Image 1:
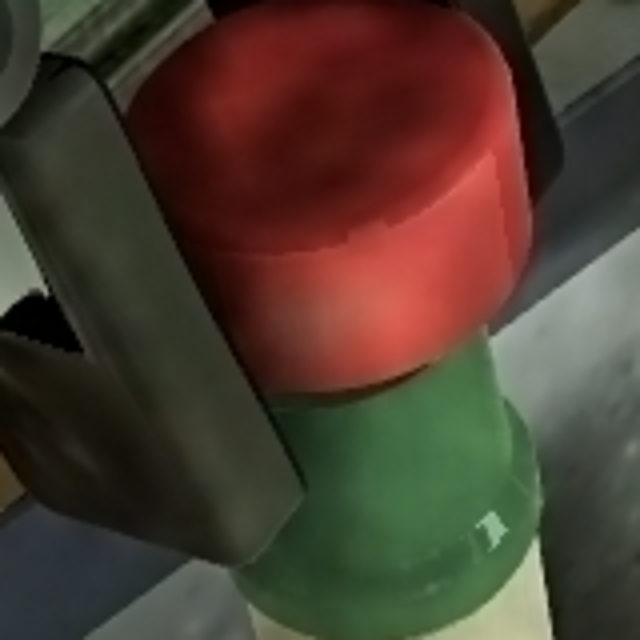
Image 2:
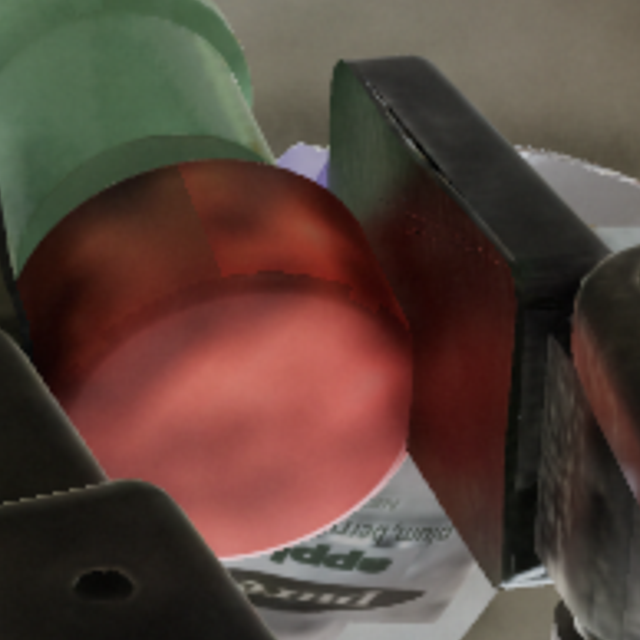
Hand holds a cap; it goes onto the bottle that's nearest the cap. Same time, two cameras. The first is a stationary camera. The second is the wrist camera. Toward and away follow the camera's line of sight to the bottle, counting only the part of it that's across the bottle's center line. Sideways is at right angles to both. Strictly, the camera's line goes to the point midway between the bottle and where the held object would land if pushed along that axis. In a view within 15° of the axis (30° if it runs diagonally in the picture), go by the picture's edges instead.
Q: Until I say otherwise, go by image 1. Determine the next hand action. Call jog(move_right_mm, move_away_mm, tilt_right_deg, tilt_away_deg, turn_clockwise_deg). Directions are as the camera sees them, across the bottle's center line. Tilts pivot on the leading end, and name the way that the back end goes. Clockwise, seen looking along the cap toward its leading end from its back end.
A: jog(-2.0, 0.2, -1, 2, 0)
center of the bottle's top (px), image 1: (324, 299)
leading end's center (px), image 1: (341, 250)
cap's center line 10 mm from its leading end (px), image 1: (314, 140)
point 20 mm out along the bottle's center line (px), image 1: (263, 73)
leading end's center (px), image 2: (190, 306)
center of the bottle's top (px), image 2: (159, 257)
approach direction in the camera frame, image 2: [-0.11, -0.54, 0.83]
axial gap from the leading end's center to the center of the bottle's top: 4 mm
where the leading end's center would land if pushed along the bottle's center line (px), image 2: (175, 272)
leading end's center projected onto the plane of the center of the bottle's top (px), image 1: (352, 294)
